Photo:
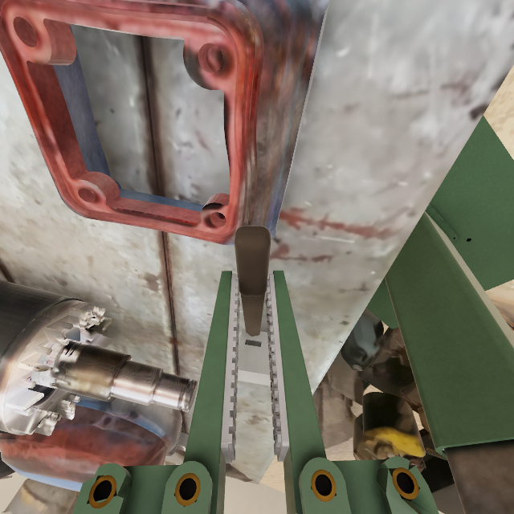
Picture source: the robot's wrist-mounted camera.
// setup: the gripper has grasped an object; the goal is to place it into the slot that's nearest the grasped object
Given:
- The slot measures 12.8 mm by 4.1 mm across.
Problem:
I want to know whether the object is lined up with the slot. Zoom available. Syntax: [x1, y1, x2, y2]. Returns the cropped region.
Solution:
[210, 280, 310, 380]
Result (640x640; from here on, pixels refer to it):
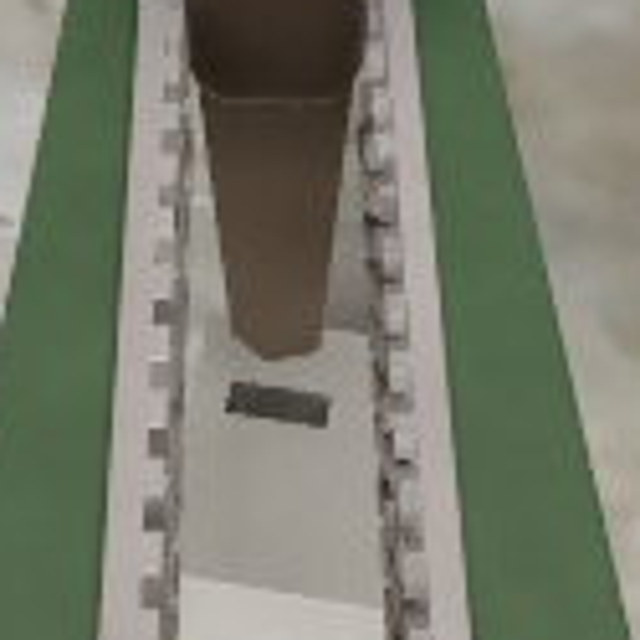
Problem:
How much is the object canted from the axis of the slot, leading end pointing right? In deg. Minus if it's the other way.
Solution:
-2
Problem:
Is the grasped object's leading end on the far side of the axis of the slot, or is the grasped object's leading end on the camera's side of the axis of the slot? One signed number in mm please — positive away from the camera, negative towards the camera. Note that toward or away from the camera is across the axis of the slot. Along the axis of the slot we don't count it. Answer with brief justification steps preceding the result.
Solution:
Leading end at [274, 356], slot at [278, 404]
Gap along the axis ≈ 14.2 mm
Pushed straight in, it lands at [278, 401]
Its miss has a component of 2.9 px away from the camera
Scale that way ≈ 7.98 px/mm
Offset = 2.9 / 7.98 = 0.4 mm
Final answer: 0.4
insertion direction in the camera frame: [0.03, 0.62, 0.78]
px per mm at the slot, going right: 8.1
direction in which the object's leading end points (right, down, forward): [-0.01, 0.56, 0.83]
